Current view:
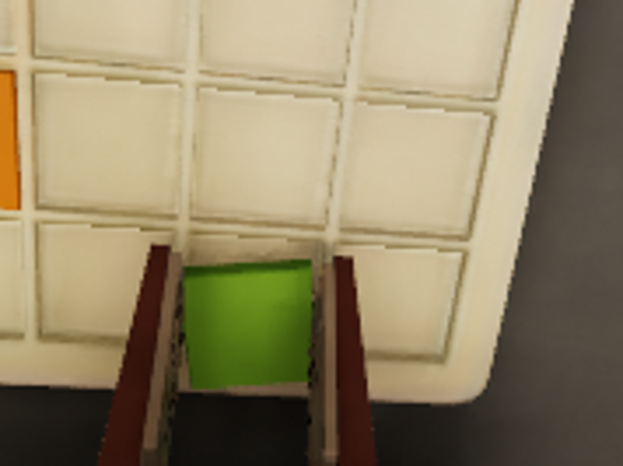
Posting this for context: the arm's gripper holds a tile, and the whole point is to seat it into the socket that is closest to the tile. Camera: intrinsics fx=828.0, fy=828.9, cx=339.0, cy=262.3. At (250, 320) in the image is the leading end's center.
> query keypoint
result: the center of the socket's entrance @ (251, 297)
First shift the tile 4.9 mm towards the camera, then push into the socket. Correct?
No. Twist the tile 9.4° clockwise, as seen from its back end. Then make that move, and slide it straight in.
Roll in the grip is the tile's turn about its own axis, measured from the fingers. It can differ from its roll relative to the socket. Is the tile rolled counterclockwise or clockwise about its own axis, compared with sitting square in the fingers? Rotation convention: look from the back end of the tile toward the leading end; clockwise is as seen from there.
Counterclockwise
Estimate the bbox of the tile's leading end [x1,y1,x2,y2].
[178, 258, 317, 379]
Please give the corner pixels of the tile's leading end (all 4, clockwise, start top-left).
(178, 266), (311, 258), (317, 370), (193, 379)
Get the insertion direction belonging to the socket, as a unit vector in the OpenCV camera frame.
[-0.08, -0.41, 0.91]
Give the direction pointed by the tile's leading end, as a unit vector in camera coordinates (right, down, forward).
[-0.07, -0.43, 0.90]
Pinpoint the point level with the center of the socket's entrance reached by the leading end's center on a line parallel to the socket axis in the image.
(250, 318)
